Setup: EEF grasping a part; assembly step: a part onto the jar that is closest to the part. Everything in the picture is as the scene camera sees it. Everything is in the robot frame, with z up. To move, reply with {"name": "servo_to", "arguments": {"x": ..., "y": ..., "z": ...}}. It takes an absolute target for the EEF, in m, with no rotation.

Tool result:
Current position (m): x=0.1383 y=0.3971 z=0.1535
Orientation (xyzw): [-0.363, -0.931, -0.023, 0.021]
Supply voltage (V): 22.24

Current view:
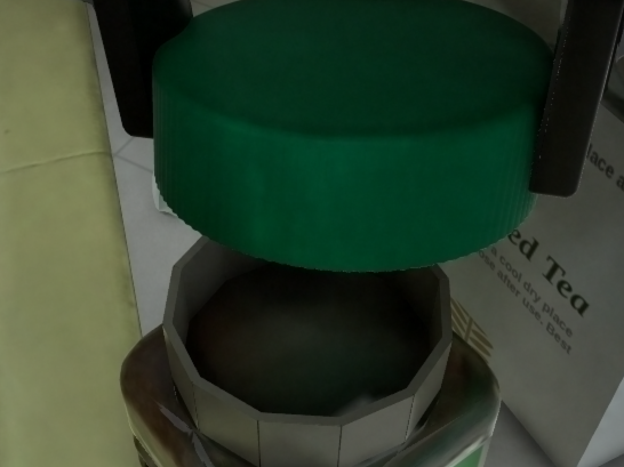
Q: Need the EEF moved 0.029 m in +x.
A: {"name": "servo_to", "arguments": {"x": 0.1673, "y": 0.3971, "z": 0.1535}}

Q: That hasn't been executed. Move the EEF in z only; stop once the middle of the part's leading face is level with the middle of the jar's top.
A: {"name": "servo_to", "arguments": {"x": 0.1383, "y": 0.3971, "z": 0.1185}}
